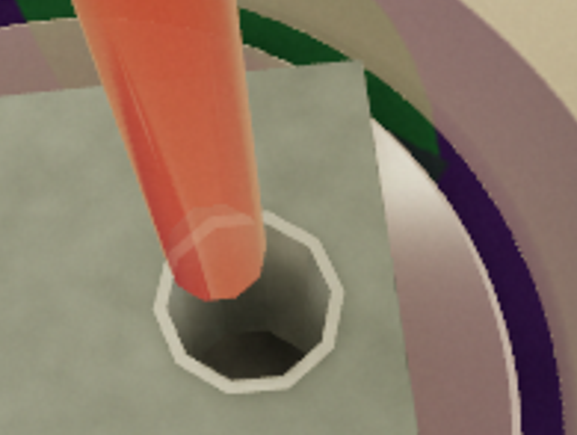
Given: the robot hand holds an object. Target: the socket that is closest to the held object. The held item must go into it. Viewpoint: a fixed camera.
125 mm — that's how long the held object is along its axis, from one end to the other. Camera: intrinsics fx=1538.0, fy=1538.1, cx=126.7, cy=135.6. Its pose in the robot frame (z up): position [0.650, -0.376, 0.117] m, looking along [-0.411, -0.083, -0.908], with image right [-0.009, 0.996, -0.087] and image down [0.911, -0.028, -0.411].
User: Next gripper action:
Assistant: Swing the object's top 4.8° away from the viewer, pivoting on its leading end. Shift the object 1.7 mm to the right. Then push it straight in.

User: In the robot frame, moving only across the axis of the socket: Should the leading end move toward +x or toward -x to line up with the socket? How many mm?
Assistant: 0.2 mm +x

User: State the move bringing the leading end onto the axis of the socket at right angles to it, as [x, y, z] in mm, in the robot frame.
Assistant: [0.2, 1.7, 0.0]

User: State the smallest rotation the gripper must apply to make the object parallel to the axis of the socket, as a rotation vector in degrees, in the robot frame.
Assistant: [-2, -5, 0]

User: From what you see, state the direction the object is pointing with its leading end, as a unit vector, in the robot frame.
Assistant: [-0.08, 0.03, -1.00]
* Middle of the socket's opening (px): (248, 300)
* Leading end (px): (215, 251)
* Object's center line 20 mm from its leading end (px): (185, 130)
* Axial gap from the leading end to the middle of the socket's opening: 7.9 mm
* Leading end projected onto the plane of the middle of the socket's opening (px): (219, 297)
